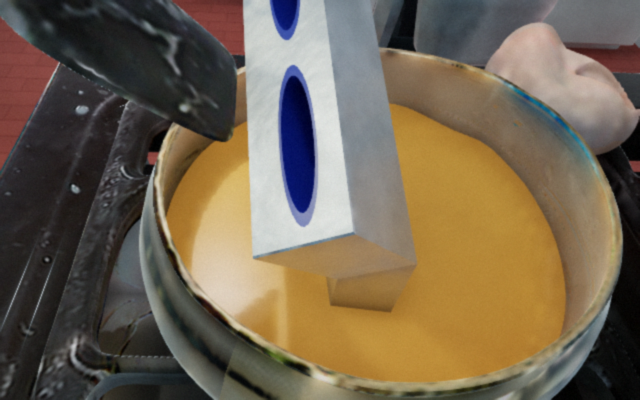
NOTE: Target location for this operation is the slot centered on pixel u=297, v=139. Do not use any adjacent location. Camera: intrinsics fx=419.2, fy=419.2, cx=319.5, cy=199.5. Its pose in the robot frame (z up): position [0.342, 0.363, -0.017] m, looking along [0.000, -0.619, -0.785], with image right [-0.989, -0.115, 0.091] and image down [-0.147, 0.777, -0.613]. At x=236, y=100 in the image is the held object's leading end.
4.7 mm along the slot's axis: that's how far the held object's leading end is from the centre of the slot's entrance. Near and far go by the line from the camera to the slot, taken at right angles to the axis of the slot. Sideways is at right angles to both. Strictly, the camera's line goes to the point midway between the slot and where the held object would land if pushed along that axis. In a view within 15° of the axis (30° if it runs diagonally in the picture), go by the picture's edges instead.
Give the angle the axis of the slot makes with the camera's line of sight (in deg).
41 deg
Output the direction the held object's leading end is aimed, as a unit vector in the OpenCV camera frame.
[0.60, 0.32, 0.73]
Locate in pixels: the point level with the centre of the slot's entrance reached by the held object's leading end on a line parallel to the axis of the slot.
x=245, y=107
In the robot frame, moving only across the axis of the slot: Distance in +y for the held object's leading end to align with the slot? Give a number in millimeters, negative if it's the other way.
+16.4
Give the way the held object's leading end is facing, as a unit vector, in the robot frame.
[-0.64, -0.28, -0.72]
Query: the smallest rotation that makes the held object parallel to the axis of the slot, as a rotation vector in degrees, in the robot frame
[-3, -7, 5]
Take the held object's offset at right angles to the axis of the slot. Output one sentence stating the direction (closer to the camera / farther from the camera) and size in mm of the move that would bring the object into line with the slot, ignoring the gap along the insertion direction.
Move it 25.5 mm closer to the camera.
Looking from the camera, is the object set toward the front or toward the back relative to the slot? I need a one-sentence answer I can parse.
It is set toward the back.
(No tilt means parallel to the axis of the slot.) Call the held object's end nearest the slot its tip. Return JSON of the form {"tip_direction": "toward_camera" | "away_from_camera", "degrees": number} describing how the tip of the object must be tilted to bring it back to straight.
{"tip_direction": "away_from_camera", "degrees": 9}
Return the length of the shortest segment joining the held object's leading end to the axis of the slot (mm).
25.6 mm
